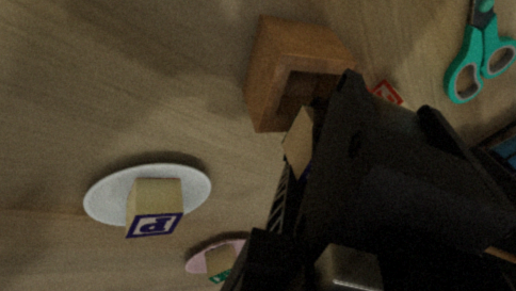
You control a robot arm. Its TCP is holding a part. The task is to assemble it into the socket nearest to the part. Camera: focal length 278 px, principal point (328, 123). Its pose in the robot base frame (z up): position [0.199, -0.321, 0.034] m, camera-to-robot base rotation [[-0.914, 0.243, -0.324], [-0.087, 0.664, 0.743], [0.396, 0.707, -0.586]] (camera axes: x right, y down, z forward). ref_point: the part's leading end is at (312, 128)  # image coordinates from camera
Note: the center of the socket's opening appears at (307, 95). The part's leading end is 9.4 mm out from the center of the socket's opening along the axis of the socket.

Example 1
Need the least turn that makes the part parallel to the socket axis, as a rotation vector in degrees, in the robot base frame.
[-7, -1, 0]
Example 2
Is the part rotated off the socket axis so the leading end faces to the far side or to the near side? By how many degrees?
far side, 7°
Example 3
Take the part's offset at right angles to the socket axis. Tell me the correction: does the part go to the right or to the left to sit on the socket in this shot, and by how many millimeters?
To the right, 6 millimeters
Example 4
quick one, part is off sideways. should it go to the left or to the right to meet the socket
to the right
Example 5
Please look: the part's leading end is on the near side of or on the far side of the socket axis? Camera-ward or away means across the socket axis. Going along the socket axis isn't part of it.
far side
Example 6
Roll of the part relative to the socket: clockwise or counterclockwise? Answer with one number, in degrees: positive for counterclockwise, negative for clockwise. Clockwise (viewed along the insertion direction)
-10
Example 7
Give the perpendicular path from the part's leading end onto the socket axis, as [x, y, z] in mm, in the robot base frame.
[0.0, -18.2, 0.0]
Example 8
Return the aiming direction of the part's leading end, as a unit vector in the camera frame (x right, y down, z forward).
[-0.38, -0.63, 0.68]
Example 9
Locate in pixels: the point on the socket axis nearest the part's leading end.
(314, 106)
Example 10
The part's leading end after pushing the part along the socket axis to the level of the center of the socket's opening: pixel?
(306, 117)
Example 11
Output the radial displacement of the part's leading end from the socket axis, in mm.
18 mm
